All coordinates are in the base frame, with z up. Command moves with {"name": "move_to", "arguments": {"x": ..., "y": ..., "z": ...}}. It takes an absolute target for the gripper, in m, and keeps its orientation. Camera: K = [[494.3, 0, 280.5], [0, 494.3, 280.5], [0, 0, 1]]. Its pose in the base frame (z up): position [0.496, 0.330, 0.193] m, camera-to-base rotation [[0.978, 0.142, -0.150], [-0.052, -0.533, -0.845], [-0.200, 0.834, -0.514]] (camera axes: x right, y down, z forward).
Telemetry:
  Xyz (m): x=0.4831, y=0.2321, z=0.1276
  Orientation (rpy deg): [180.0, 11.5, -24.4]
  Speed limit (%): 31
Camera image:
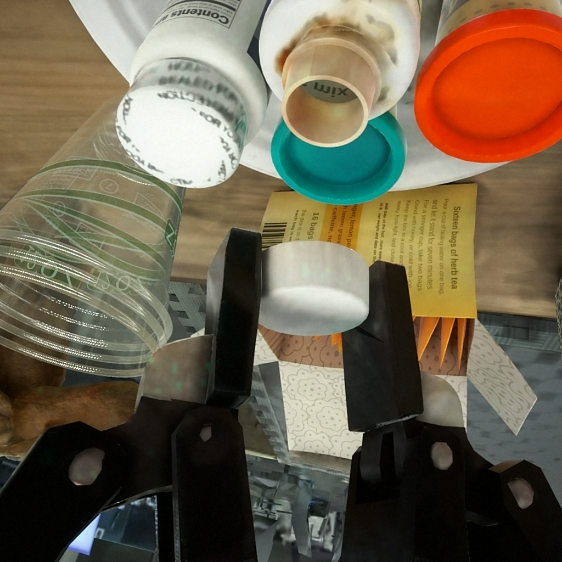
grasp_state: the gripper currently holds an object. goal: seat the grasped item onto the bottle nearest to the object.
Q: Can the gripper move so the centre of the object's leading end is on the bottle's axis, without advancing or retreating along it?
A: {"name": "move_to", "arguments": {"x": 0.4808, "y": 0.2470, "z": 0.1276}}

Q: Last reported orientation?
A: [180.0, 11.5, -24.4]
